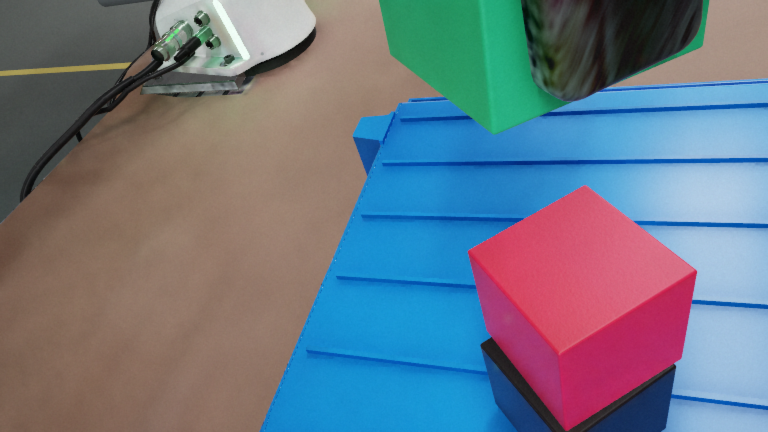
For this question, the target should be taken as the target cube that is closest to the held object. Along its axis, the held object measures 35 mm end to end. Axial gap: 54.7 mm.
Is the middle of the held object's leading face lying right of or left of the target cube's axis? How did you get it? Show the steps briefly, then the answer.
Bottom at (530, 52), target cube at (573, 259)
Gap along the axis ≈ 54.7 mm
Pushed straight on, it lands at (549, 265)
Its miss has a component of 24.4 px left
Scale that way ≈ 4.63 px/mm
Offset = 24.4 / 4.63 = 5.3 mm
Final answer: Left
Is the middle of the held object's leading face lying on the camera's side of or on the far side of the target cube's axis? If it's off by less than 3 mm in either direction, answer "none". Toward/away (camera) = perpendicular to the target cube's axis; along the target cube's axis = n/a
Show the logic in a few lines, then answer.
Bottom at (530, 52), target cube at (573, 259)
Gap along the axis ≈ 54.7 mm
Pushed straight on, it lands at (549, 265)
Its miss has a component of 5.3 px towards the camera
Scale that way ≈ 3.45 px/mm
Offset = 5.3 / 3.45 = 1.5 mm
Final answer: none
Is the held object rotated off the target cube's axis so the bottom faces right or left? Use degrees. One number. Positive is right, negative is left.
-2
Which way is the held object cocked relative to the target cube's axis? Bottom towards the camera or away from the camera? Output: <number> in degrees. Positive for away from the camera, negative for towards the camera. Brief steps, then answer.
If it were straight, the held object would be seen about 59° from end-on
It's seen about 65° from end-on
Its top leans 65 - 59 = 6° away from the camera, so its bottom points towards the camera
Final answer: -6
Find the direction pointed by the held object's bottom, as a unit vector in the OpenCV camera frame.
[0.20, 0.76, 0.62]
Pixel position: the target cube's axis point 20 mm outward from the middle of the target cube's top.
(570, 196)
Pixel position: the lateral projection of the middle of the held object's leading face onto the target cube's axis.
(563, 42)
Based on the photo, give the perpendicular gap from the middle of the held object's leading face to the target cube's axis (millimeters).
5.5 mm
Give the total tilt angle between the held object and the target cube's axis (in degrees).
6 deg
